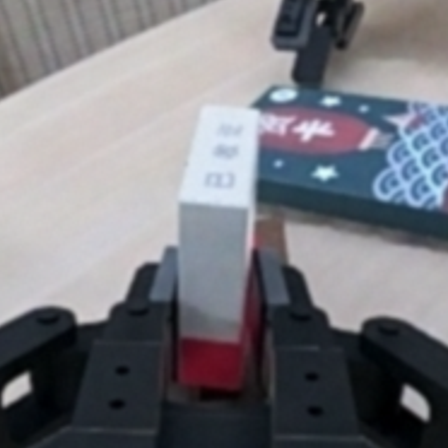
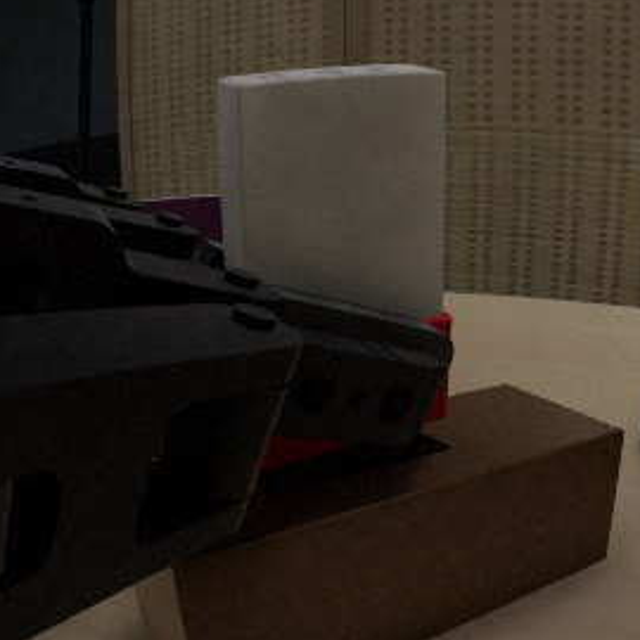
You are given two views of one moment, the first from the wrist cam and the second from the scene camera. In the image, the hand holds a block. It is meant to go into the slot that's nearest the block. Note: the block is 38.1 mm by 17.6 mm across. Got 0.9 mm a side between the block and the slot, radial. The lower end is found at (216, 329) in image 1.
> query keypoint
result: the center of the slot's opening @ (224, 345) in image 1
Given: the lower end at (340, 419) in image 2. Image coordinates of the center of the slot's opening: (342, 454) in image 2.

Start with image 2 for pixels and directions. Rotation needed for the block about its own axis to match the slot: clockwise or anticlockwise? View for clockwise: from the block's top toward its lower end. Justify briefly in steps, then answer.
Across its lower end, its midline runs from (246, 446) to (426, 396)
Matched to the slot, that would run from (251, 452) to (420, 391)
So it's rolled about 7° clockwise
So: Anticlockwise
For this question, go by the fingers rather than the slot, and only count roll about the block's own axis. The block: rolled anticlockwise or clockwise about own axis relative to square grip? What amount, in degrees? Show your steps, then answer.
Across its lower end, its midline runs from (246, 446) to (426, 396)
Square in the fingers, that would run from (250, 451) to (421, 391)
So it's rolled about 6° clockwise
So: Clockwise, 6 degrees
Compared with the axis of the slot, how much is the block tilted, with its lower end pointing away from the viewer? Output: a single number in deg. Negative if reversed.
14
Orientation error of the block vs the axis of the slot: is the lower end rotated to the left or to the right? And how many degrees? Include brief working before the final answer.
Lower end at (340, 419)
50 mm back along its center line: (332, 163)
If it were straight, that would be at (337, 156)
The difference has a component of 4.3 px to the left
At about 5.96 px/mm, that's 4.3 / 5.96 = 0.7 mm
Its top leans asin(0.7 / 50) = 1° that way, so its lower end points to the right
So: Right, 1 degree
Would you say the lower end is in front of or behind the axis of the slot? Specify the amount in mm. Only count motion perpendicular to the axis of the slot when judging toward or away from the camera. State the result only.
Behind, 1.1 mm
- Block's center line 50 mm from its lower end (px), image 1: (221, 203)
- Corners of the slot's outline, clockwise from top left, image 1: (195, 301), (254, 294), (258, 397), (188, 403)
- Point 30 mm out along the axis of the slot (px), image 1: (205, 272)
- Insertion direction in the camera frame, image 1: [0.20, 0.81, 0.55]
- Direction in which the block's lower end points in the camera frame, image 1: [0.01, 0.74, 0.67]
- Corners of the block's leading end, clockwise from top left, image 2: (233, 422), (406, 376), (448, 417), (261, 472)
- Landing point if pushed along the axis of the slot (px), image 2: (341, 452)
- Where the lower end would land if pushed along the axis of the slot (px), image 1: (220, 345)
